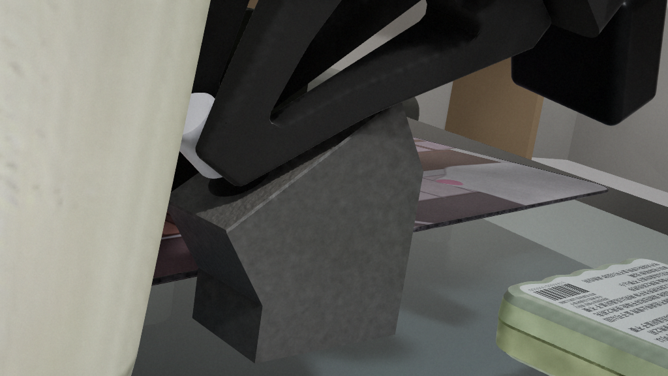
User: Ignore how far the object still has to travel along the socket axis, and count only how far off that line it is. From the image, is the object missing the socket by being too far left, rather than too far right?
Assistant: Yes
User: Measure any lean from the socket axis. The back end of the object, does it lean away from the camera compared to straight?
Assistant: No
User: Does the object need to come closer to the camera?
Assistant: No.
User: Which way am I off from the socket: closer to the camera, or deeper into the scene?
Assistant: Closer to the camera.
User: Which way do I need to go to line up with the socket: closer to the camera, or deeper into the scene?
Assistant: Deeper into the scene.
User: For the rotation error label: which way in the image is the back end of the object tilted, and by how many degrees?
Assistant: Left, 13°
